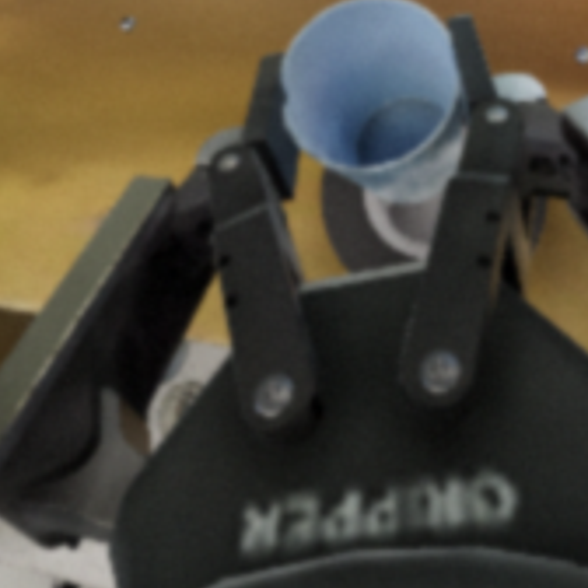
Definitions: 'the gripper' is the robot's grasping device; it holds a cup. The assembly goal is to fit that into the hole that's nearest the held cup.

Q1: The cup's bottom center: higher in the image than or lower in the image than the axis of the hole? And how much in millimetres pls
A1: Higher, 7 mm
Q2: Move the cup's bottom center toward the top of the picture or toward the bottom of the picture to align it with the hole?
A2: Down
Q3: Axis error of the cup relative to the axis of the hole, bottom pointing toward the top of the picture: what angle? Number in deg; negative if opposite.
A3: -0.8
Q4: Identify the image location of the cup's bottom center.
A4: (408, 148)
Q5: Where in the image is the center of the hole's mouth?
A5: (430, 185)
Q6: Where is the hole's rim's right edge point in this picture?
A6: (486, 183)
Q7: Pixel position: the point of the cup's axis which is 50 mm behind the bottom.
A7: (379, 97)
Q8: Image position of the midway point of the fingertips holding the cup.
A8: (372, 61)
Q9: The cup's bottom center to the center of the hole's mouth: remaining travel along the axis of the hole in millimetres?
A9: Unclear from nearly end-on: roughly 6 to 32 mm. A side view would settle it.
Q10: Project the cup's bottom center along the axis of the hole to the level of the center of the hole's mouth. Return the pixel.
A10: (419, 168)
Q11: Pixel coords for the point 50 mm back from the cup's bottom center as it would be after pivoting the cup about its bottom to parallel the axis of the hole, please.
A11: (382, 100)
